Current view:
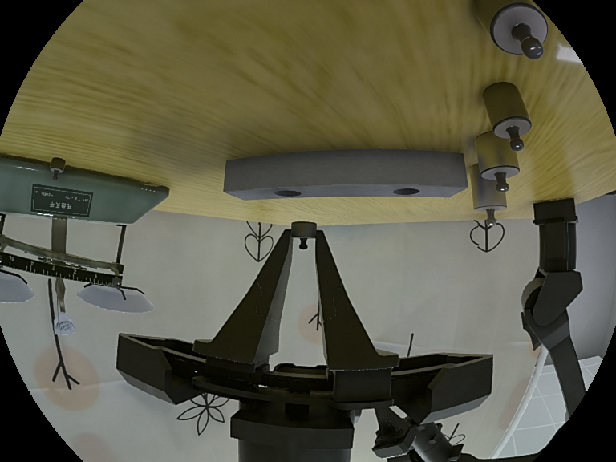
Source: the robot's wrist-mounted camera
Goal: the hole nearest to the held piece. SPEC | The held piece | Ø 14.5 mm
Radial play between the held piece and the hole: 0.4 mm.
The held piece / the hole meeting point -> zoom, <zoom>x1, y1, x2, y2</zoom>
<zoom>250, 160, 360, 270</zoom>
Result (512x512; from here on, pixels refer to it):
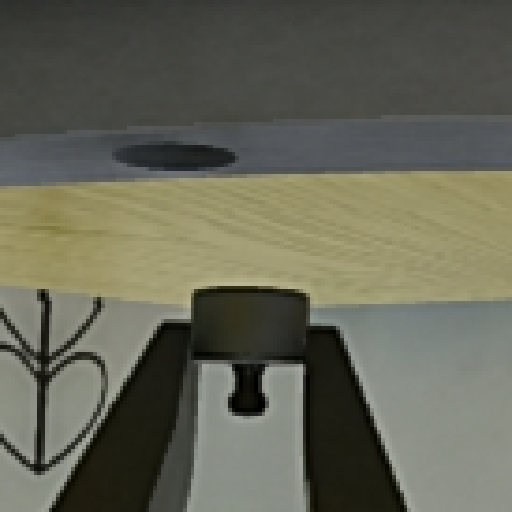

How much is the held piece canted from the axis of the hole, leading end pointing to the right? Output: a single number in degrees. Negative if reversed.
1.2

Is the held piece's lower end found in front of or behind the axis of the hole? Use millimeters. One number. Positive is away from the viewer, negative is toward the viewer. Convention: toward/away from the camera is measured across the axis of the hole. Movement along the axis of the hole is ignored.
1.4
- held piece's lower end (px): [251, 292]
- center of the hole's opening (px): [175, 157]
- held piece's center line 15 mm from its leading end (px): [247, 415]
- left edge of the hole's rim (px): [112, 156]
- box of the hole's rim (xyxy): [112, 142, 237, 170]
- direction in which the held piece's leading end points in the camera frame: [0.03, -1.00, 0.09]
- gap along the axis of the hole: 16.4 mm
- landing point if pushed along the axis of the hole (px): [252, 161]
